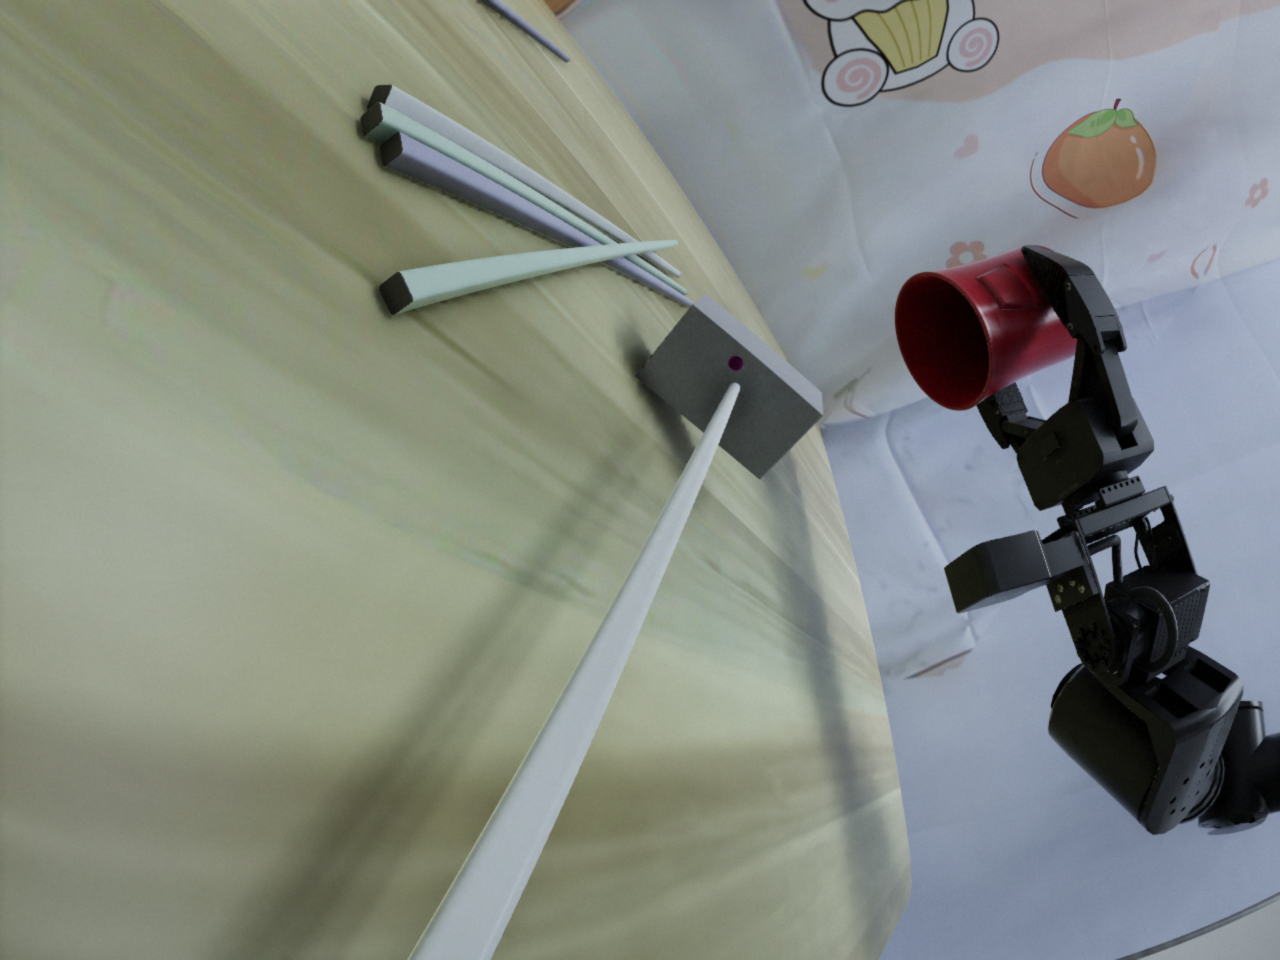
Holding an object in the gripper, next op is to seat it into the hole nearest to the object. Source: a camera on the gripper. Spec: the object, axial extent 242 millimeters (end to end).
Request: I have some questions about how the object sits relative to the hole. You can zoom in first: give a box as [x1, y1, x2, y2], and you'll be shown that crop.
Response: [690, 340, 790, 440]
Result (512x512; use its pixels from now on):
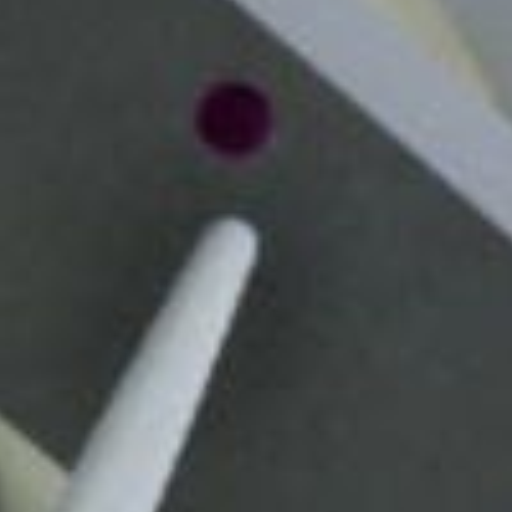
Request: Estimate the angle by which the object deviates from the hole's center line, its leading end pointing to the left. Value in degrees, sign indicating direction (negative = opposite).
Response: -1
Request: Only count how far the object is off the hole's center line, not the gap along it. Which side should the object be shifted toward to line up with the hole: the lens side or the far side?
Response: the lens side
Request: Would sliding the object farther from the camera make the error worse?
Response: Yes
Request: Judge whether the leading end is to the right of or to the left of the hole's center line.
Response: right
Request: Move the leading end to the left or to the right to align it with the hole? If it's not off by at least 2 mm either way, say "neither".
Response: left
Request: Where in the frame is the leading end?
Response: (230, 241)
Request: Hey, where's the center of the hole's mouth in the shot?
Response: (233, 119)
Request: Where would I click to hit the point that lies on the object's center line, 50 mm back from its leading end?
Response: (121, 474)
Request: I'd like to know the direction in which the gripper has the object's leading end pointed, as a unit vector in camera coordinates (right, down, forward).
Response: [0.27, -0.41, 0.87]
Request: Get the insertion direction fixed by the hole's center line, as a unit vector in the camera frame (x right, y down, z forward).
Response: [0.25, -0.41, 0.87]
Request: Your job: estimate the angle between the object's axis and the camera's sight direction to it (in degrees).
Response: 17°
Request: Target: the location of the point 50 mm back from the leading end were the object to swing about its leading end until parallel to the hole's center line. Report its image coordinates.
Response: (136, 480)
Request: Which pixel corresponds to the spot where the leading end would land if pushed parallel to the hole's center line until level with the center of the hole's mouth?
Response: (239, 219)
